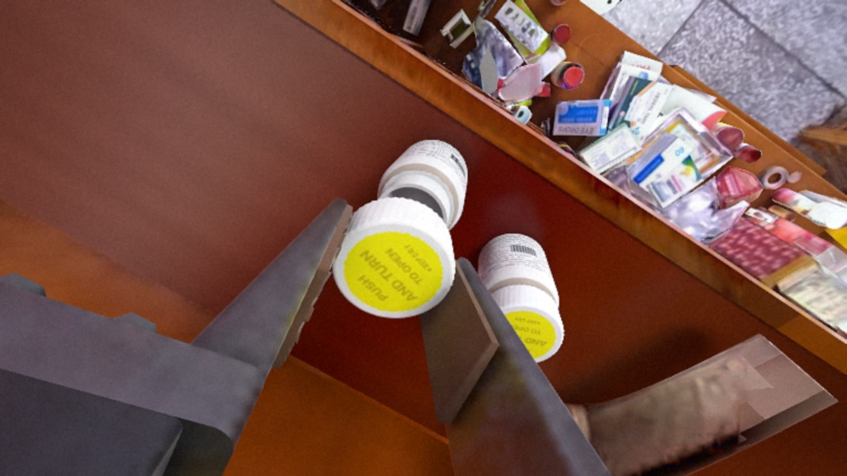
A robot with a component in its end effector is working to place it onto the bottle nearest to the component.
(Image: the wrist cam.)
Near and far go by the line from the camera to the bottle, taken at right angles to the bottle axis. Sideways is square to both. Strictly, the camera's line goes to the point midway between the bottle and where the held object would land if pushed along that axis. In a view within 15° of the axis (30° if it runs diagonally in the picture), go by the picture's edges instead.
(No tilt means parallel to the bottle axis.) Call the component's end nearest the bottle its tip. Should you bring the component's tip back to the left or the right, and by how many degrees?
The right, 10°
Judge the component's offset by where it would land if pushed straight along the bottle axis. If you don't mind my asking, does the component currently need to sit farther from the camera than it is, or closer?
farther
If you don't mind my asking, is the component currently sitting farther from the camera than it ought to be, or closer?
closer
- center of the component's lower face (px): (396,248)
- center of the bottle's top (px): (410,219)
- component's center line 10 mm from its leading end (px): (394,265)
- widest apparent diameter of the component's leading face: 111 px
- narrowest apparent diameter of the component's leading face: 94 px
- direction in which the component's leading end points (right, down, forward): [-0.01, -0.51, 0.86]
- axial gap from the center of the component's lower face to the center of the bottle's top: 29 mm
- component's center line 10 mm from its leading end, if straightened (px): (389,263)
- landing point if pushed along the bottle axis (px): (412,215)
